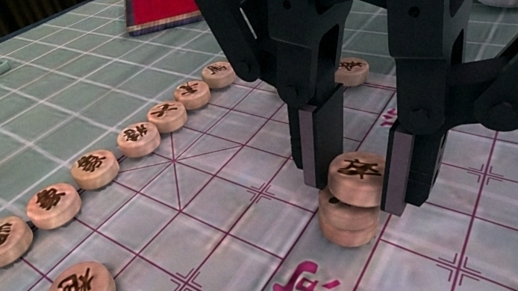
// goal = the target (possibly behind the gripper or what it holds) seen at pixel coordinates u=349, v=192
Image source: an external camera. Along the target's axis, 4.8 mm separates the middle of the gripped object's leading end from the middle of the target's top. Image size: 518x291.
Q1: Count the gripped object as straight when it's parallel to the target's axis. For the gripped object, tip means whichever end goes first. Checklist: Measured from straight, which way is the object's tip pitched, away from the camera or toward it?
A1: The tip is pitched 8.6° toward the camera.
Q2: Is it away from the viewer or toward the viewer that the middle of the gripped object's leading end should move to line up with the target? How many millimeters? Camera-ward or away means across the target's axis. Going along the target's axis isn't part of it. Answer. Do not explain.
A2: Away, 2.0 mm
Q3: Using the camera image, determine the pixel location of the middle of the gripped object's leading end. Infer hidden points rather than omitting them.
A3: [360, 188]
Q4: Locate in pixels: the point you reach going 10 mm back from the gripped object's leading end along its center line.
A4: [362, 167]
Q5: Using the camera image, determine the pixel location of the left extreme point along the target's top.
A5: [318, 189]
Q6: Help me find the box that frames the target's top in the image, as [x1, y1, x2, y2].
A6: [318, 171, 381, 215]
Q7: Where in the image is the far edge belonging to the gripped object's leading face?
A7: [360, 170]
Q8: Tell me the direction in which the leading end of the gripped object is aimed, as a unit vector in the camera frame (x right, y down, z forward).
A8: [0.07, 0.86, 0.51]
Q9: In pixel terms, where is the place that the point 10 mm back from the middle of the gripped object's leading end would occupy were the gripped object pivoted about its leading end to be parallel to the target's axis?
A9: [361, 169]
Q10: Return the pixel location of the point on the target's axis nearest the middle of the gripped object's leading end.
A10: [349, 183]
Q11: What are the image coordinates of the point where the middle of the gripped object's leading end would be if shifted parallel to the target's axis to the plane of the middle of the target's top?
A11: [359, 196]
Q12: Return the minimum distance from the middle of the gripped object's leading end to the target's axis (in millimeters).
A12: 4.5 mm
